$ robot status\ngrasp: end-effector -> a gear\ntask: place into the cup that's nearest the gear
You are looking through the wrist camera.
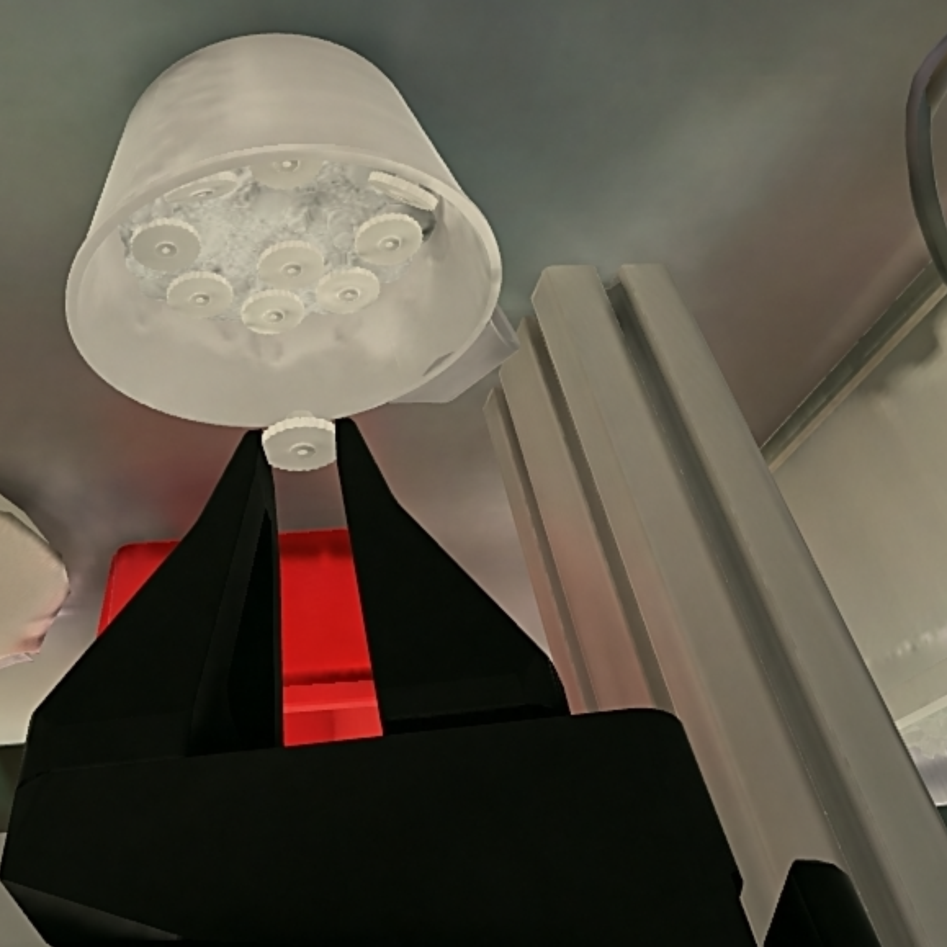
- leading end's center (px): [299, 417]
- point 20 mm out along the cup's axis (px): [296, 391]

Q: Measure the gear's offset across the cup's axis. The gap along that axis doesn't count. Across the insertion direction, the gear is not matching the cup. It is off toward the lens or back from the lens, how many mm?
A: Toward the lens, 4 mm.

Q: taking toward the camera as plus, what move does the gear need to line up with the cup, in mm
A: -4 mm

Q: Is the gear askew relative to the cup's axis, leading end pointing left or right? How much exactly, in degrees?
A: right, 2°
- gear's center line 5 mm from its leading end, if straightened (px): [302, 440]
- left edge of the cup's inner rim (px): [83, 338]
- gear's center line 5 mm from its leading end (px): [301, 440]
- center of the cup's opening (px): [287, 313]
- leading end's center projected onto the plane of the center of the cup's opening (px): [286, 303]

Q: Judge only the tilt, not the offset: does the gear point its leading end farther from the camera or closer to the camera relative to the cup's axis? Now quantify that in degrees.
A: farther, 1°
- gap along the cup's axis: 28 mm
